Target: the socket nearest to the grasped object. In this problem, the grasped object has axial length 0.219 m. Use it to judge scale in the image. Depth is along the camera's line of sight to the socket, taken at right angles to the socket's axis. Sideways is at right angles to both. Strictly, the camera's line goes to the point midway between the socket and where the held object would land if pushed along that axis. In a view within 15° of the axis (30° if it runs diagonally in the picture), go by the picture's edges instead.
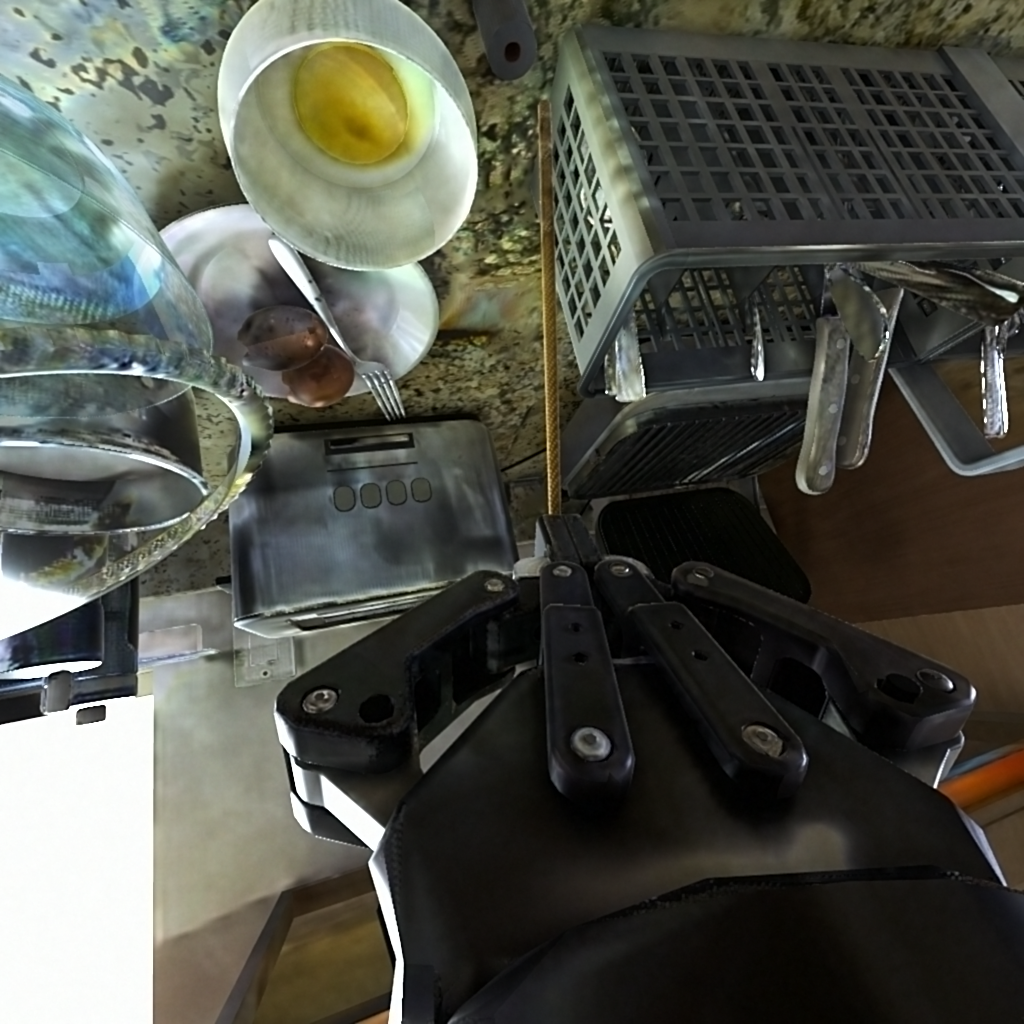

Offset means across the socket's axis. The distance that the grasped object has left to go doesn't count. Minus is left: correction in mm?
-6 mm

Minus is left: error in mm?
6 mm

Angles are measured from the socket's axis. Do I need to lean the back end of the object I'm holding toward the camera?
Yes.

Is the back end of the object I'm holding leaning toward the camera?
No.

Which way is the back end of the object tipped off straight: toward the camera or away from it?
The back end is tipped away from the camera.

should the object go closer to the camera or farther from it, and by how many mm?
closer to the camera, 11 mm

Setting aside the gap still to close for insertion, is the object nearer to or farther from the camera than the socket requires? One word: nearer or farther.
farther

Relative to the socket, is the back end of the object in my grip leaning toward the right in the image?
No

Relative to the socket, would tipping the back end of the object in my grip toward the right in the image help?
Yes

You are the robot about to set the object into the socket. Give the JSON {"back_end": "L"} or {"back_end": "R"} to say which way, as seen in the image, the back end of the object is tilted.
{"back_end": "L"}
